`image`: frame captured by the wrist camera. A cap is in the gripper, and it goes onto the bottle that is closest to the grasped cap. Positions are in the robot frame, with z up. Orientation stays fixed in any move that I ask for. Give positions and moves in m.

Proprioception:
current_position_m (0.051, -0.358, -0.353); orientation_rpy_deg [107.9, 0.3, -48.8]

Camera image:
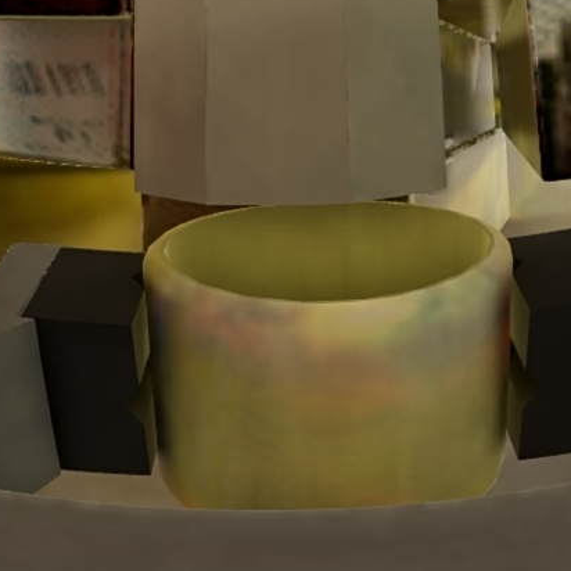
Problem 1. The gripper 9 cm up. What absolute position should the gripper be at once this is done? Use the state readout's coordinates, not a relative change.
(0.051, -0.358, -0.263)
